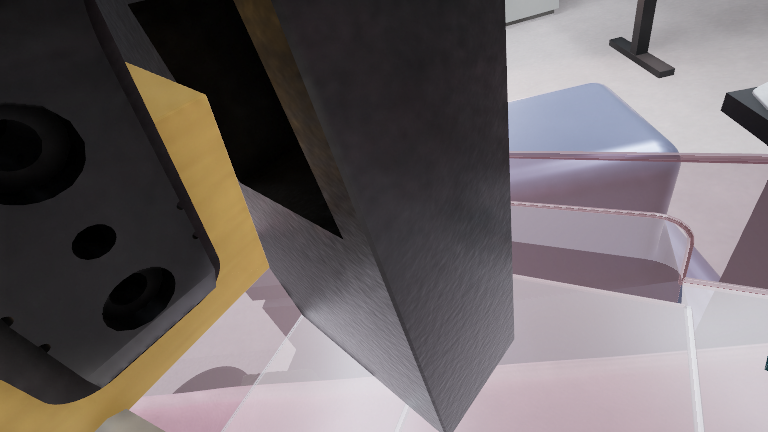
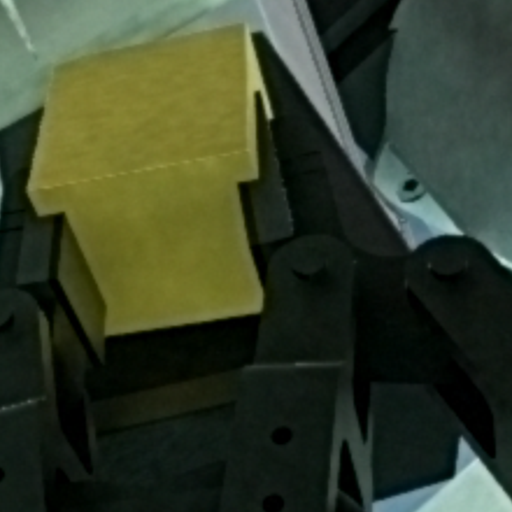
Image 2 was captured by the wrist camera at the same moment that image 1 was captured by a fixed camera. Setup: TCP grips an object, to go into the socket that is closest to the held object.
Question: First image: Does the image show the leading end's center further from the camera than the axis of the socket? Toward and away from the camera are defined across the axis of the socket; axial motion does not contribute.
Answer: Yes
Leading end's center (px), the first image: (169,161)
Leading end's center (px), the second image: (197,251)
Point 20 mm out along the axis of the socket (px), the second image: (157,227)
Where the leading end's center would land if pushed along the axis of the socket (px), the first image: (224,128)
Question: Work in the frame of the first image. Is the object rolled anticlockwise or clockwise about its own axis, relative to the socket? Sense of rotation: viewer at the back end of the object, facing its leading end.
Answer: Clockwise
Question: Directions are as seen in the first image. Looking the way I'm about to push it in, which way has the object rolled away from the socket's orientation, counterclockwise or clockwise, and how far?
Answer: Clockwise, 16.6°.
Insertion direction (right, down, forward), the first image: [0.66, -0.61, 0.44]
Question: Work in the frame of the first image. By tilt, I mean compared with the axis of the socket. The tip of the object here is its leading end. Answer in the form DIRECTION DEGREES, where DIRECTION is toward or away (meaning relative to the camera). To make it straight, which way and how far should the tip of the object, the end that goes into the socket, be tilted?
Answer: toward 11.7
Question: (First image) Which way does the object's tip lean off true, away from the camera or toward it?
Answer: Away
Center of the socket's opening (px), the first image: (235,122)
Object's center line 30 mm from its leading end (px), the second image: (151,125)
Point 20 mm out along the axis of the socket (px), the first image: (114,192)
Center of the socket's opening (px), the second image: (167,311)
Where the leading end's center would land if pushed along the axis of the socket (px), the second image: (201,295)
